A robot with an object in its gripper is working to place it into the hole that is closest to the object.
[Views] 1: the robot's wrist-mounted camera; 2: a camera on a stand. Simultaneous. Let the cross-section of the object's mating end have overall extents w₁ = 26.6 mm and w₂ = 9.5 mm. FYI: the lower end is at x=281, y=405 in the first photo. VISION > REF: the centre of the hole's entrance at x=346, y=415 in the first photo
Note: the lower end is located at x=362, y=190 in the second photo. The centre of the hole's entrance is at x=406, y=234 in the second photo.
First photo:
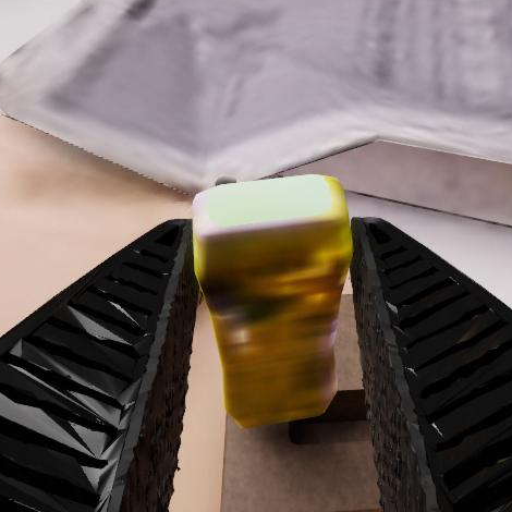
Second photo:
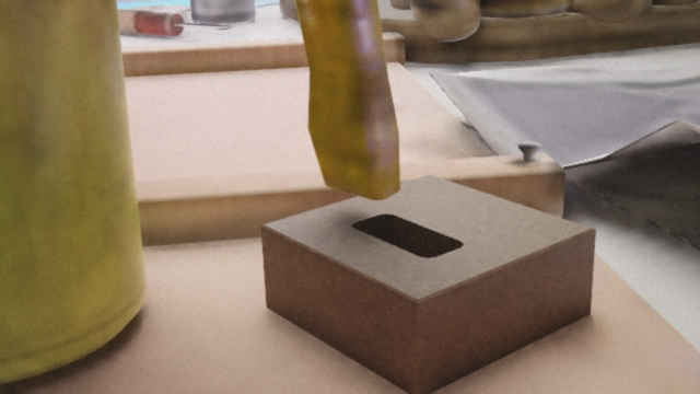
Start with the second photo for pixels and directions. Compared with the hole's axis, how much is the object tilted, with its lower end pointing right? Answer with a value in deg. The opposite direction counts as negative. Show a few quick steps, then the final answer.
Lower end at x=362, y=190
30 mm back along its center line: x=343, y=85
If it were straight, that would be at x=359, y=80
The difference has a component of 15.4 px left
At about 3.9 px/mm, that's 15.4 / 3.9 = 3.9 mm
Its back end leans asin(3.9 / 30) = 7° that way, so its lower end points right
Answer: 7
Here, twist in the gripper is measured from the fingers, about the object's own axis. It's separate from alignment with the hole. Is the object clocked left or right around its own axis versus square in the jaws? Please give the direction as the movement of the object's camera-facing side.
Right
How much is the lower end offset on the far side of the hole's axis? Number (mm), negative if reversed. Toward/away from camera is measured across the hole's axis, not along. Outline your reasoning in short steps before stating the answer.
The second photo: lower end at x=362, y=190, hole at x=406, y=234
The first photo: lower end at x=281, y=405, hole at x=346, y=415
Let g be the gap along the axis, d the offset away from the second photo's camera, and s the offset to the right in the second photo
s ≈ -11.3 mm
In the second photo it looks 12.1 mm out along the axis: 0.93 g + 0.38 d + 0.01 s = 12.1
In the first photo it looks -16.9 mm across the axis (right is positive): -0.87 d + 0.5 s = -16.9
Solving: g = 7.8 mm, d = 12.9 mm
Answer: 12.9
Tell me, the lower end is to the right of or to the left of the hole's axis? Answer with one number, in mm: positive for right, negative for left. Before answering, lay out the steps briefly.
Lower end at x=362, y=190, hole at x=406, y=234
Gap along the axis ≈ 7.8 mm
Pushed straight in, it lands at x=363, y=217
Its miss has a component of 42.5 px left
Scale that way ≈ 3.77 px/mm
Offset = 42.5 / 3.77 = 11.3 mm
Answer: -11.3
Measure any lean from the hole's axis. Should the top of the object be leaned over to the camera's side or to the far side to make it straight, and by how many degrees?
To the far side, 7 degrees.
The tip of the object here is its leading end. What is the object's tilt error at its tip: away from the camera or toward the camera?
The tip is off by 7° away from the camera.
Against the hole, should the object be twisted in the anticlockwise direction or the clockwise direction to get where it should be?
clockwise
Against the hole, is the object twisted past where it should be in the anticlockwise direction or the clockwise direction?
anticlockwise
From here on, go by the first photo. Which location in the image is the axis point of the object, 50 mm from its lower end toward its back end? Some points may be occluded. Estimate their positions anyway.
x=277, y=332
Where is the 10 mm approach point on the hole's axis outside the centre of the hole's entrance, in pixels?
x=348, y=397
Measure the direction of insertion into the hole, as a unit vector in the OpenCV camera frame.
[-0.05, 0.73, 0.68]
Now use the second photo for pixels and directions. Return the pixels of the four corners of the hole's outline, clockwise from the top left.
x=347, y=225, x=387, y=212, x=468, y=244, x=427, y=260
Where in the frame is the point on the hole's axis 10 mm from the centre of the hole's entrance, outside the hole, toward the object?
x=405, y=198
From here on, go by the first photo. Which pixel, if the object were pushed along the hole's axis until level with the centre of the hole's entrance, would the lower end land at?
x=281, y=419
